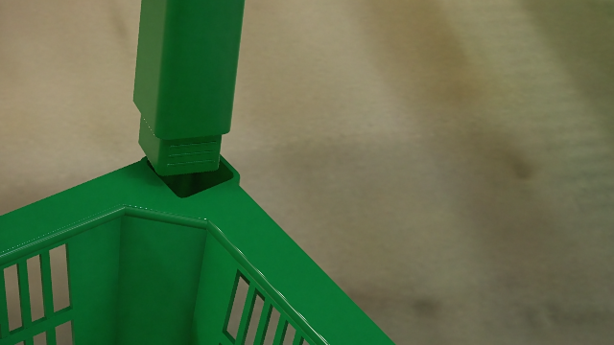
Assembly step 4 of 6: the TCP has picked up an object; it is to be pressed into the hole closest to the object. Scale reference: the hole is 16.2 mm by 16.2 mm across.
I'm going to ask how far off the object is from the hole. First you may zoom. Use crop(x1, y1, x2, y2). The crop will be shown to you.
crop(40, 0, 320, 280)
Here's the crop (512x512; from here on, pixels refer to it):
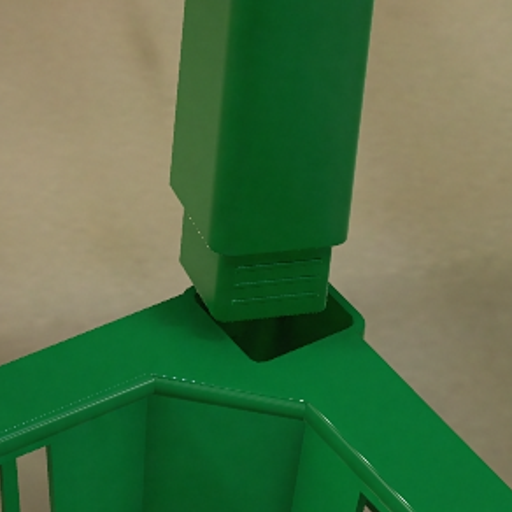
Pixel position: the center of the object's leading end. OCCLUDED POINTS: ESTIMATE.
x=253, y=287
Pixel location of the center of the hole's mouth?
x=273, y=308
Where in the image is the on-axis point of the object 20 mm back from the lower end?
x=266, y=155
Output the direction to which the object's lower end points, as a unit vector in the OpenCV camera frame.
[-0.12, 0.85, 0.52]
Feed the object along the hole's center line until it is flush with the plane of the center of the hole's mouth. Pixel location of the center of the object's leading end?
x=252, y=301
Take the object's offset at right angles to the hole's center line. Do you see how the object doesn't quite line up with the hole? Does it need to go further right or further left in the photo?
It needs to go further right.
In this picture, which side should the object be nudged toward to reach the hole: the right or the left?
It should be nudged toward the right.
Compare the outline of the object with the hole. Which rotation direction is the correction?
Counterclockwise
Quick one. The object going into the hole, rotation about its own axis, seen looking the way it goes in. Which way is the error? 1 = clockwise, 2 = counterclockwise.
1
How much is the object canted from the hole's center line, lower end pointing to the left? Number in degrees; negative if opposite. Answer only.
2
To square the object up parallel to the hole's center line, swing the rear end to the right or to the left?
Left
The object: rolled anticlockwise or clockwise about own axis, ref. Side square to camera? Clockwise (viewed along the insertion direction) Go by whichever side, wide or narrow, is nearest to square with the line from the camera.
Anticlockwise
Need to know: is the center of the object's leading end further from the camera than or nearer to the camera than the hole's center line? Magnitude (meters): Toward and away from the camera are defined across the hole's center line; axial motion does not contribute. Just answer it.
Further, 0.0011 m
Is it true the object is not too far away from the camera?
No
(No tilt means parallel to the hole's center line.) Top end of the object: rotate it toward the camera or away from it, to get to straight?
Toward
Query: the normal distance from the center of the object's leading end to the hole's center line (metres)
0.0031 m
